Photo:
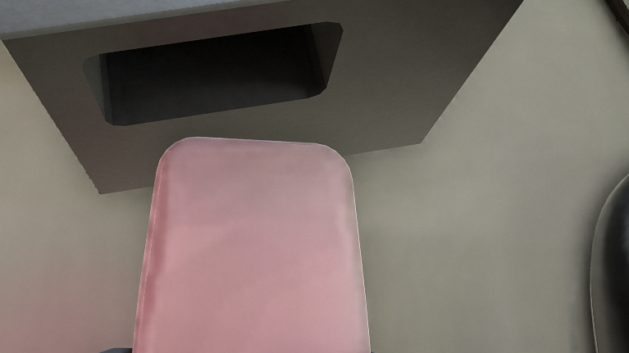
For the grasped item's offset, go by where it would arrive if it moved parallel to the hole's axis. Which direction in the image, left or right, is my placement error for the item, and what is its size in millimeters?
Right, 2 mm

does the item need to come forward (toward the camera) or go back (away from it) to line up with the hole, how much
forward, 6 mm

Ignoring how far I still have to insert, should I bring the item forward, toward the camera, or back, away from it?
I should bring it forward.

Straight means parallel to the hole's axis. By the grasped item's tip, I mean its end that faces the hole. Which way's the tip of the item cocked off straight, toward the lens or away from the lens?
Toward

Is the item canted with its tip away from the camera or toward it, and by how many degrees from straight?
Tip toward the camera, 10°

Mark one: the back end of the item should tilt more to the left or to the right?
right

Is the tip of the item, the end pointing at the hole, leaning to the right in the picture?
Yes
